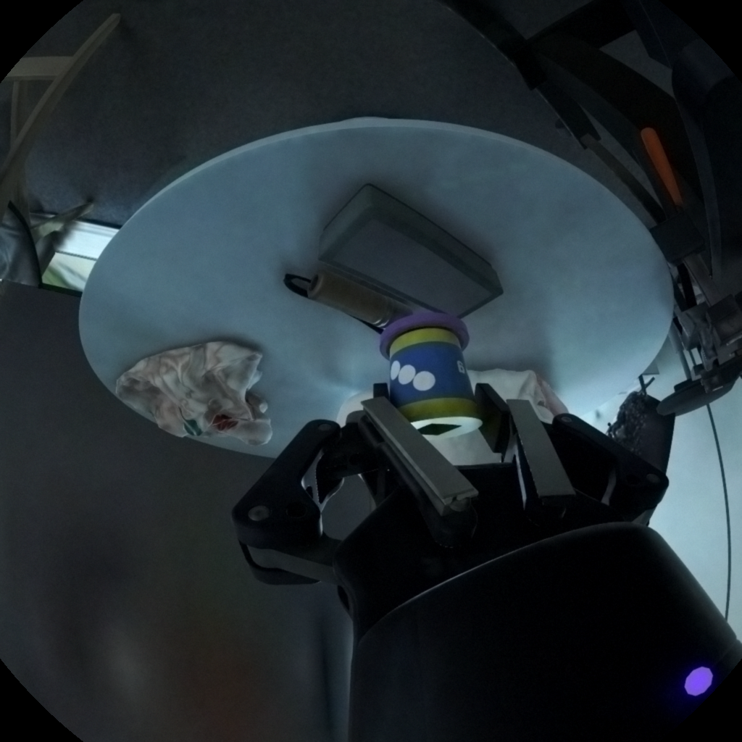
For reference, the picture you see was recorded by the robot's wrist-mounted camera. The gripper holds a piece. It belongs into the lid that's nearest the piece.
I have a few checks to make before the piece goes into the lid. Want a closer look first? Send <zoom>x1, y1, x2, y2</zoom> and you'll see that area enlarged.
<zoom>340, 270, 510, 440</zoom>
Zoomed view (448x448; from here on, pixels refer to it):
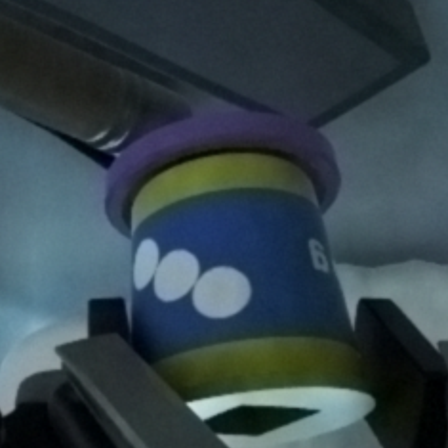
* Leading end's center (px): [222, 199]
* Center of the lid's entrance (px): [223, 203]
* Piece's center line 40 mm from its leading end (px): [245, 386]
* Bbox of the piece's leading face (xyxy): [131, 151, 312, 239]
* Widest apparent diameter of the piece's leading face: 182 px
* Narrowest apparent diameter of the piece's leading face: 85 px
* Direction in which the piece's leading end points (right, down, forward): [-0.05, -0.91, 0.41]
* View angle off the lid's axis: 61 degrees
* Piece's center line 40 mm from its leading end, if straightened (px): [243, 385]
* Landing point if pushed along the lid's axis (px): [221, 190]

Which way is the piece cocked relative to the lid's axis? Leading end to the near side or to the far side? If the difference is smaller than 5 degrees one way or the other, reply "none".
none

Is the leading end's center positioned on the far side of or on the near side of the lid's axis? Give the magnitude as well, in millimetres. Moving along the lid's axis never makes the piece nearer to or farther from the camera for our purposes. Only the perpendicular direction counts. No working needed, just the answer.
Near side, 5.7 mm

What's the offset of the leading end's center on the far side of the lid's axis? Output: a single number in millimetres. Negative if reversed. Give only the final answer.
-5.7
